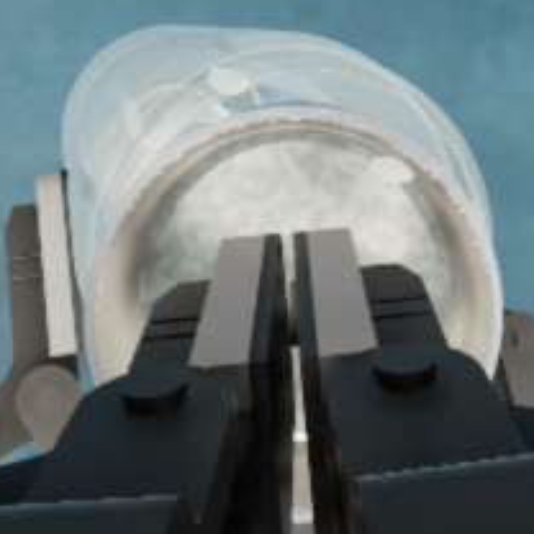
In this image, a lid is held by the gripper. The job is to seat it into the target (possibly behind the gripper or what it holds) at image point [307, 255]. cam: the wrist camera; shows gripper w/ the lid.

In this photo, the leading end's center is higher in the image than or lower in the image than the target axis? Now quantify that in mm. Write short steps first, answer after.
Leading end at x=296, y=266, target at x=307, y=255
Gap along the axis ≈ 8.2 mm
Pushed straight in, it lands at x=283, y=253
Its miss has a component of 4.0 px up in the image
Scale that way ≈ 6.64 px/mm
Offset = 4.0 / 6.64 = 0.6 mm
Answer: 0.6 mm higher
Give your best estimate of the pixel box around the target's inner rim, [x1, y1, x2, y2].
[125, 78, 472, 433]
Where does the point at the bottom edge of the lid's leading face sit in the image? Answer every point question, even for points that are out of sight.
x=296, y=431
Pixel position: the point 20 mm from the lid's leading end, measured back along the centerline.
x=295, y=311
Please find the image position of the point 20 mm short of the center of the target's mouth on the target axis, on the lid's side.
x=344, y=291
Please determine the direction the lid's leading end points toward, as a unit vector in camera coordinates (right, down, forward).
[-0.03, -0.02, 1.00]
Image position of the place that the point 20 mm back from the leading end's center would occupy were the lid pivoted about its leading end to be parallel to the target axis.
x=334, y=306
